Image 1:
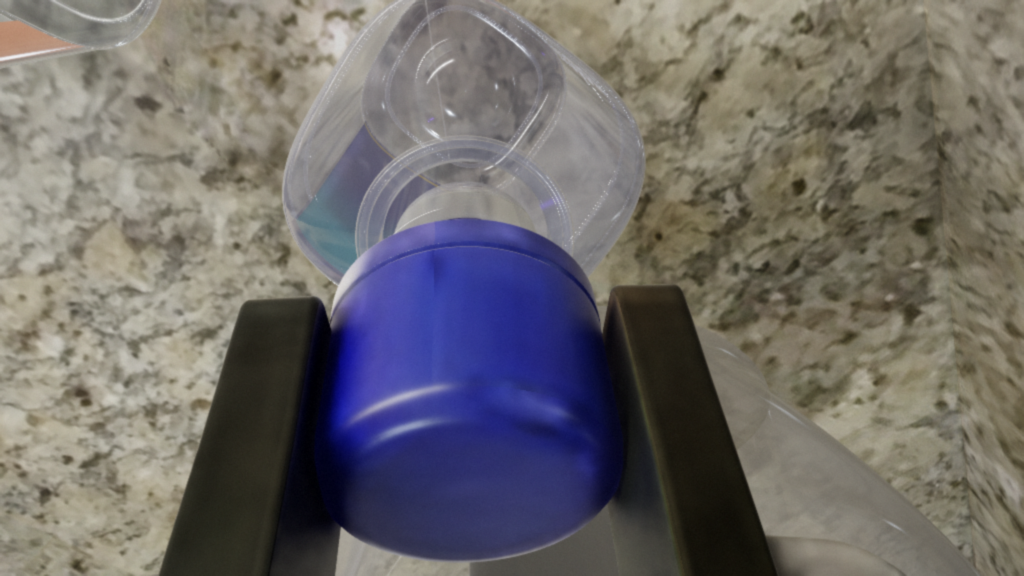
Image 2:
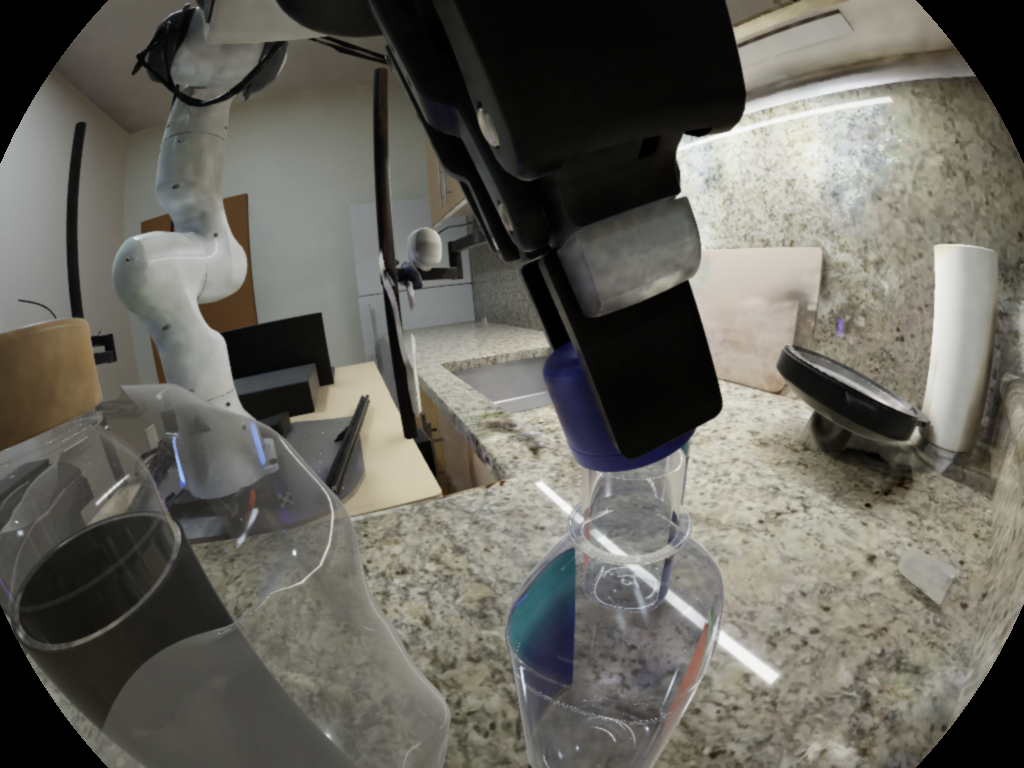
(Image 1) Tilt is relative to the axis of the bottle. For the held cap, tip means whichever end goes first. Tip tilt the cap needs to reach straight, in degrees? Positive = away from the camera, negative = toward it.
+18°
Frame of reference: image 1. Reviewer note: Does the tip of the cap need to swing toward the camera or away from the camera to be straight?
The tip needs to swing 18° away from the camera.
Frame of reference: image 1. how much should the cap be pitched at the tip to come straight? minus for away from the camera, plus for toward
-18°
